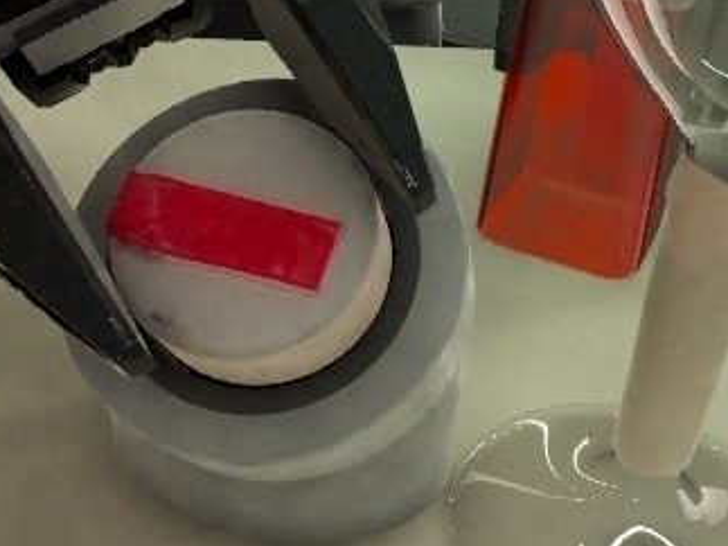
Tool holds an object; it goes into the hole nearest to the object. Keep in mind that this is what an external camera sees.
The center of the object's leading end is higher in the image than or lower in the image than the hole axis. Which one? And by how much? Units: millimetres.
lower, 1.4 mm

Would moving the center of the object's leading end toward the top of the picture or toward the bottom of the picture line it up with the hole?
up

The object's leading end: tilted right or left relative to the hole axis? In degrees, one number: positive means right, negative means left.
-1
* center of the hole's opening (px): (263, 258)
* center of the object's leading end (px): (266, 261)
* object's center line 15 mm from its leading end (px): (242, 226)
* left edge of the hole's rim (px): (130, 259)
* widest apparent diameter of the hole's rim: 269 px
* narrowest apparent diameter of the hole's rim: 243 px
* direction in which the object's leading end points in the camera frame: [-0.01, 0.31, 0.95]
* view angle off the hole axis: 24°
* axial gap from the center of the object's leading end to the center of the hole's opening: 2.7 mm
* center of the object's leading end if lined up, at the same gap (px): (258, 253)
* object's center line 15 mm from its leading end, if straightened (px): (239, 226)
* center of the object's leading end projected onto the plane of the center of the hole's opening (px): (270, 267)
